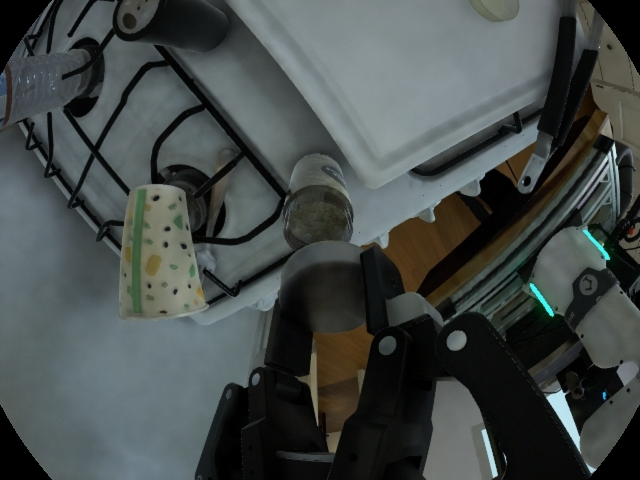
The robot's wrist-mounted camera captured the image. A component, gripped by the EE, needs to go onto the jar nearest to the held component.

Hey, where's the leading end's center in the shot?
(330, 281)
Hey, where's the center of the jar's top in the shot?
(318, 231)
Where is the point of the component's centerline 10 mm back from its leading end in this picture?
(331, 297)
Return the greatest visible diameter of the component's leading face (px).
99
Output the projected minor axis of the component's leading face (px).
74
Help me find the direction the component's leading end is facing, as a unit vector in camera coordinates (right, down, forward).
[-0.01, -0.53, 0.85]
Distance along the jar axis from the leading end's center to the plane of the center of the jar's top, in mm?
32.7 mm
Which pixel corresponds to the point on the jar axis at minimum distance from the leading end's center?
(318, 271)
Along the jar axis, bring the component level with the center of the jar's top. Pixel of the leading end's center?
(327, 241)
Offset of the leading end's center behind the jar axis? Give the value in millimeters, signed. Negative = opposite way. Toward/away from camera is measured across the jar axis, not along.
6.8
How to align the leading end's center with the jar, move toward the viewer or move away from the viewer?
Toward
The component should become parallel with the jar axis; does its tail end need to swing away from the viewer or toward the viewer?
Away
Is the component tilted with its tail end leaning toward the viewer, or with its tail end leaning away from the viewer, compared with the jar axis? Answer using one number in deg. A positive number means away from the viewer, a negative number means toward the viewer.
-2
